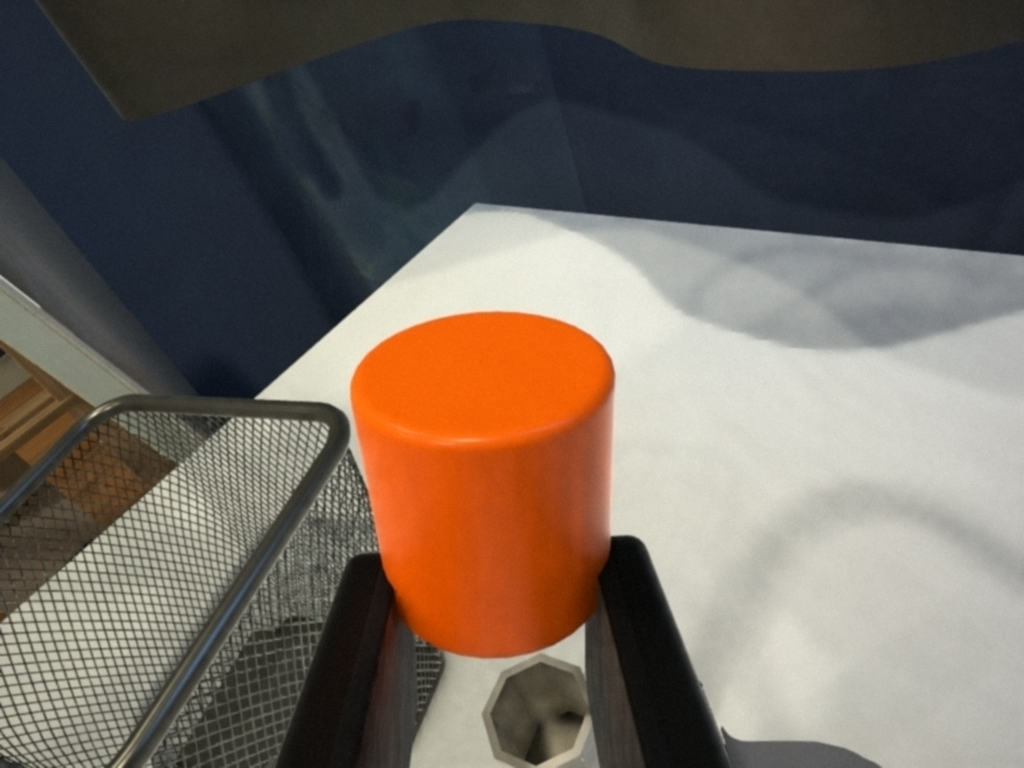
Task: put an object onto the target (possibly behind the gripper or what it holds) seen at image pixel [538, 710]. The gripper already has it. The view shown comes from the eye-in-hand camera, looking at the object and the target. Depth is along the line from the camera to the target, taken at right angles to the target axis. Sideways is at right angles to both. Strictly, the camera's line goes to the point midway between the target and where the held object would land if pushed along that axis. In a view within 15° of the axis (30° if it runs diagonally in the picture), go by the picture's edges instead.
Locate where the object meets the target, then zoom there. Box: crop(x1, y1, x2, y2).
crop(140, 198, 710, 768)
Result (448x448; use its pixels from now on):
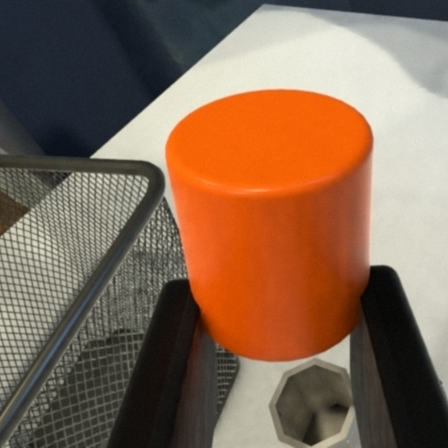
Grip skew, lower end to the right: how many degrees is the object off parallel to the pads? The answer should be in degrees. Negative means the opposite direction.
1
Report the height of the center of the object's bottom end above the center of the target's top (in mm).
46.8
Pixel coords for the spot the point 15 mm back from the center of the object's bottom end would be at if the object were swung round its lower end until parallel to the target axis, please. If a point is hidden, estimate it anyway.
[245, 228]
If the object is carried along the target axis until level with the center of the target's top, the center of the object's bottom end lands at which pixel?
[354, 421]
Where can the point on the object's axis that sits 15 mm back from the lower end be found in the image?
[275, 208]
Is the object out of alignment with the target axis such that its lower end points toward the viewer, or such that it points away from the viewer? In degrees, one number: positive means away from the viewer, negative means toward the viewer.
-3
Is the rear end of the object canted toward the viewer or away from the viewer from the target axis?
Away
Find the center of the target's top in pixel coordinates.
[313, 403]
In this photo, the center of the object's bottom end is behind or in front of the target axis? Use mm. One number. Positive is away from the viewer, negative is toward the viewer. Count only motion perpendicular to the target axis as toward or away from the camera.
-8.0
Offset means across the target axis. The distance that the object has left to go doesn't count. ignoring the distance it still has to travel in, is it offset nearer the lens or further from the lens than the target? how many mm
nearer the lens, 8.0 mm
